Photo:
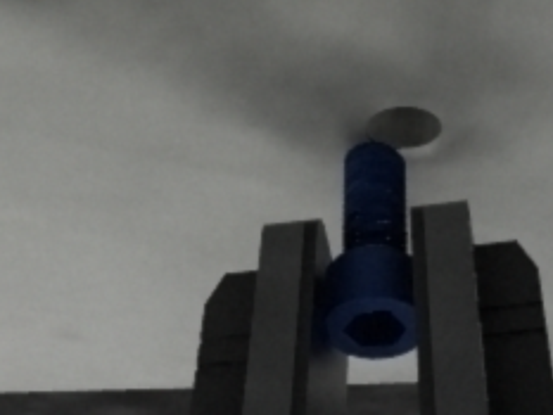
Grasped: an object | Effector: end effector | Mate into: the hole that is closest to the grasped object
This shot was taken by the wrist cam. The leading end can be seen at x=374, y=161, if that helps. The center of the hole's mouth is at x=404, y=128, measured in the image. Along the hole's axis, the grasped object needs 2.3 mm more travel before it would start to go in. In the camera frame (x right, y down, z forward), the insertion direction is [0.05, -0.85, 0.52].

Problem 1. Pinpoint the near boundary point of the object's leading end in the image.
x=374, y=139
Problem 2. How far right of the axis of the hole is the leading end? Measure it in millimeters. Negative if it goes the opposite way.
-3.7
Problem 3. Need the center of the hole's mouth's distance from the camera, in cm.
19.5 cm
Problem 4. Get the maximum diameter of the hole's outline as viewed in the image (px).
72 px
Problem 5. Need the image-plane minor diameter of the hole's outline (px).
40 px
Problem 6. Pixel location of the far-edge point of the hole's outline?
x=403, y=148
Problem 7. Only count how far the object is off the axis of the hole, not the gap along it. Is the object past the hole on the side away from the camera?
Yes
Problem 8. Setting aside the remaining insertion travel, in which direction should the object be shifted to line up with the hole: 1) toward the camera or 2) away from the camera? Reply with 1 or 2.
1
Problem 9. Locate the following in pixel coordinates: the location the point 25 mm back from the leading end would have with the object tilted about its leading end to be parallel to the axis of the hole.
x=371, y=340
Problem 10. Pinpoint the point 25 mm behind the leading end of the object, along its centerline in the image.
x=375, y=319
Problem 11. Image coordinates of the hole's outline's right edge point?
x=440, y=129
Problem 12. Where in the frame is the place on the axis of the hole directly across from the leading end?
x=404, y=144
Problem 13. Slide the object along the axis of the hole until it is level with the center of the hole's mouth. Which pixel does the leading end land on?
x=374, y=146
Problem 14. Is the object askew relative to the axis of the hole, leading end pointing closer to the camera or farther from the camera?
farther
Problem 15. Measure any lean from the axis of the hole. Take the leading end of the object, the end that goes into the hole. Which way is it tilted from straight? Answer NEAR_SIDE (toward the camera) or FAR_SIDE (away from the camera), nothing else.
FAR_SIDE
